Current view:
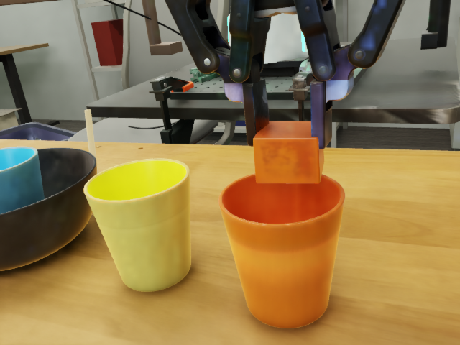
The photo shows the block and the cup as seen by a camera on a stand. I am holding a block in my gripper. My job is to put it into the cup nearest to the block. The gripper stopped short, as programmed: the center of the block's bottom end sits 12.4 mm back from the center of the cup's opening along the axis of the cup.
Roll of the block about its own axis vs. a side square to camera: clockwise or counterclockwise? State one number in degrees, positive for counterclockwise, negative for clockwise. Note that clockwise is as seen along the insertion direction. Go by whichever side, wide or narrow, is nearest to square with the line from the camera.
-8

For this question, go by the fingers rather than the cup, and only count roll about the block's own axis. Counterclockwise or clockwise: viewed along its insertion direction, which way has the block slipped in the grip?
It has slipped counterclockwise in the grip.

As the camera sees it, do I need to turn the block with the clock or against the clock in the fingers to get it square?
with

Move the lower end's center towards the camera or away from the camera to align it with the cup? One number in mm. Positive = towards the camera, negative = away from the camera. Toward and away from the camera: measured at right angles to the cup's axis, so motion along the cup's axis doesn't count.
3.6

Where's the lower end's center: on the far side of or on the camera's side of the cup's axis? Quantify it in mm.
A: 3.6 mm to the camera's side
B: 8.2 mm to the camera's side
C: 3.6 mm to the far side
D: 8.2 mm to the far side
C

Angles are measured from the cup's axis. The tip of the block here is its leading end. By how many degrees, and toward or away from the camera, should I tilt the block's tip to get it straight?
2 degrees, away from the camera.

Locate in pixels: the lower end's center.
(291, 172)

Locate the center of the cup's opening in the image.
(280, 193)

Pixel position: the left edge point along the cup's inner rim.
(222, 197)

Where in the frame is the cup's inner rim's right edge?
(340, 190)

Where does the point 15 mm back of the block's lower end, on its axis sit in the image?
(290, 149)

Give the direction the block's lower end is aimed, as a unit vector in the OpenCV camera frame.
[0.10, 0.93, 0.36]

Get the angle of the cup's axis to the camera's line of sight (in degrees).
64

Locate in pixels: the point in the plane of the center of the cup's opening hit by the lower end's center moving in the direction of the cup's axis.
(292, 190)
